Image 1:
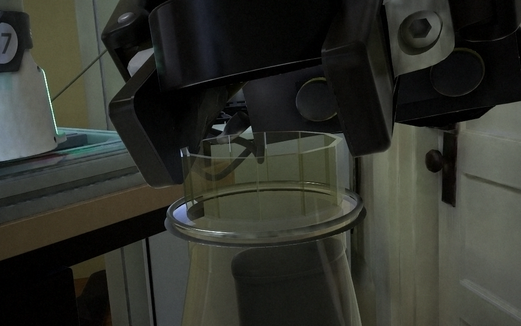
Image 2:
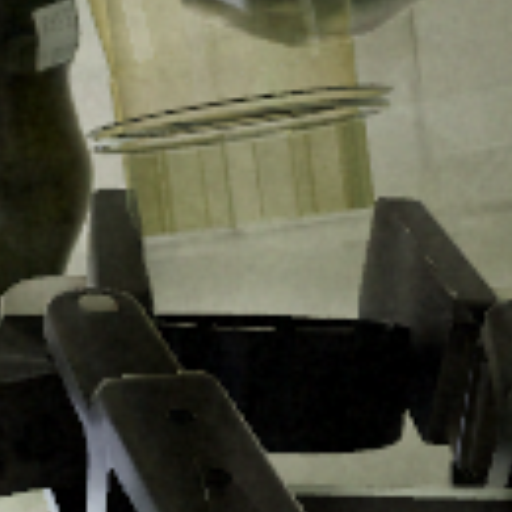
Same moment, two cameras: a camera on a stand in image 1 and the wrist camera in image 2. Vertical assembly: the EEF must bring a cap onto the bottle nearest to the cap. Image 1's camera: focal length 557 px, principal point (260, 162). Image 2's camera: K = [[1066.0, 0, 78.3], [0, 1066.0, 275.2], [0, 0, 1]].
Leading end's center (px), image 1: (258, 75)
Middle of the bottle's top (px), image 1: (260, 142)
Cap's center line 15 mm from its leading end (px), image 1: (242, 3)
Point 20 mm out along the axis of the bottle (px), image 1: (254, 47)
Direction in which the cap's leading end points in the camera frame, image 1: [0.21, 0.97, 0.11]
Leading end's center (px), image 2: (264, 320)
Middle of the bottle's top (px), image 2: (249, 223)
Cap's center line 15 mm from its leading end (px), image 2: (261, 423)
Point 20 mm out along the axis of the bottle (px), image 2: (267, 360)
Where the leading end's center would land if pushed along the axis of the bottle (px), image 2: (252, 222)
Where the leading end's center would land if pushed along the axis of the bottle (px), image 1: (262, 142)

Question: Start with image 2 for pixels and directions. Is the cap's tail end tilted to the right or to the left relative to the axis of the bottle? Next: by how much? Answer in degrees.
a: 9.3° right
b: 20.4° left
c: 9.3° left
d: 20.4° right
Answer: c

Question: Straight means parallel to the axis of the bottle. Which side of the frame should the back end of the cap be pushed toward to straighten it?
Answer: Right

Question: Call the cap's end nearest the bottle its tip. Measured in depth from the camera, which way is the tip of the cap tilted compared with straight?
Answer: Away from the camera

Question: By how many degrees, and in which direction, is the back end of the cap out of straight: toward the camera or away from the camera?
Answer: 3.0°, toward the camera
